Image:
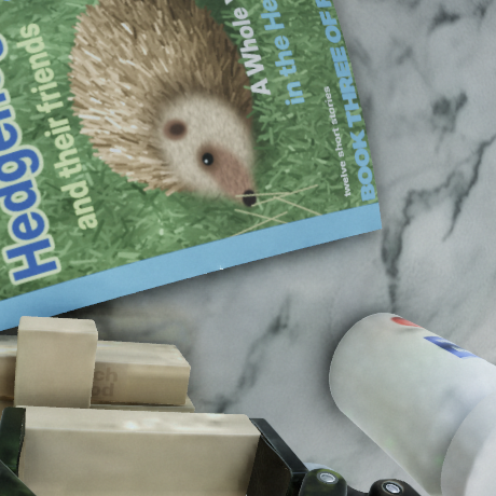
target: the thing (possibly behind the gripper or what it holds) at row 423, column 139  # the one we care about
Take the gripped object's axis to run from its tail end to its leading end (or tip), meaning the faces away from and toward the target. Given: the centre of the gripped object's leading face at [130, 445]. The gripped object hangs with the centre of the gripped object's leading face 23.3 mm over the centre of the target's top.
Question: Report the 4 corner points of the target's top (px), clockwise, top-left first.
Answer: [83, 403], [196, 407], [190, 442], [80, 439]
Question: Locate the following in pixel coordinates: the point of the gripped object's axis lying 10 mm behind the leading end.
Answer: [135, 460]
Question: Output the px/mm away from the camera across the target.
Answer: 2.4
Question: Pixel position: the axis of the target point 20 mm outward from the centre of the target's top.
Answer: [148, 450]
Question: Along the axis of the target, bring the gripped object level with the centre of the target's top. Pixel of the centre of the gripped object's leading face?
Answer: [121, 414]
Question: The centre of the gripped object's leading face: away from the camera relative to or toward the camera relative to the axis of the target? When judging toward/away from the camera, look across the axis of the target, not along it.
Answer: toward
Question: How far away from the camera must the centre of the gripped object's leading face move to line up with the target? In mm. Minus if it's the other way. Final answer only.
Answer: 6
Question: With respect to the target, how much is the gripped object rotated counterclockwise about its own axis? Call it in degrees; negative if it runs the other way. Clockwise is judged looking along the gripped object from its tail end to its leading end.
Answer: 0
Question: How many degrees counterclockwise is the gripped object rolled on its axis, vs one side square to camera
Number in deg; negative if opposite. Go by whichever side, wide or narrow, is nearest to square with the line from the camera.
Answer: -21
